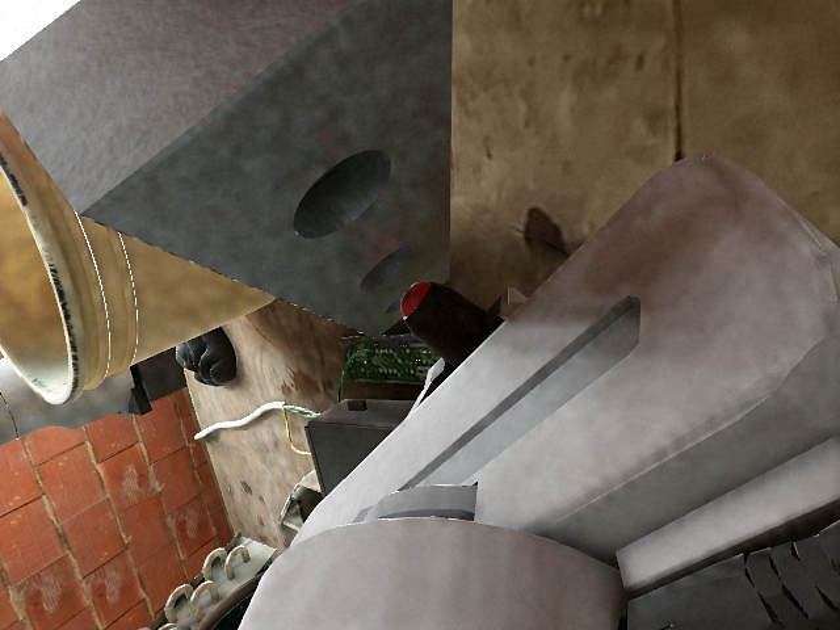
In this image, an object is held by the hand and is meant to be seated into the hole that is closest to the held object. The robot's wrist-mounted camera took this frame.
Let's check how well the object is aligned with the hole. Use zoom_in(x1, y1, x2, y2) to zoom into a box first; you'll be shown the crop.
zoom_in(310, 180, 530, 400)
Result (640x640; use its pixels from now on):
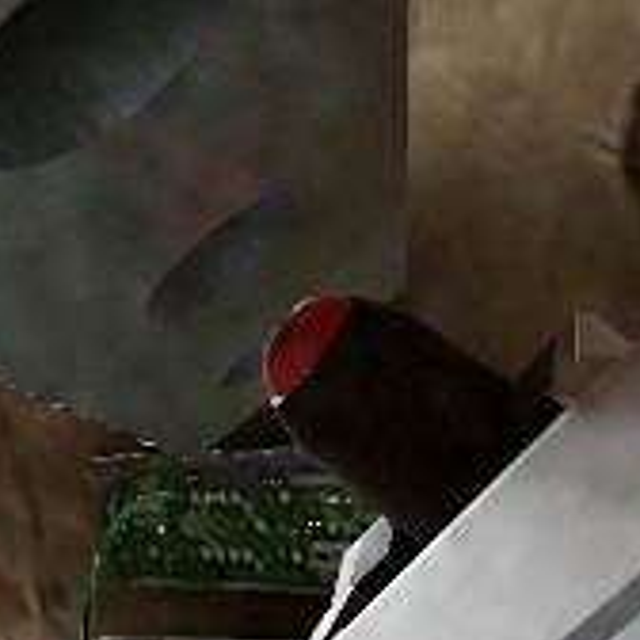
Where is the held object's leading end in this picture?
(280, 325)
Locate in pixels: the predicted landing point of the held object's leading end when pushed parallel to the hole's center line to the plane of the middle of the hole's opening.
(223, 257)
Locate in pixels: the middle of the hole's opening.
(225, 257)
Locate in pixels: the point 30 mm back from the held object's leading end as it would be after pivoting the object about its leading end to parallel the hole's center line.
(413, 486)
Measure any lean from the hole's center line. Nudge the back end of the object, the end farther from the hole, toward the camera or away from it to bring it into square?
Toward the camera
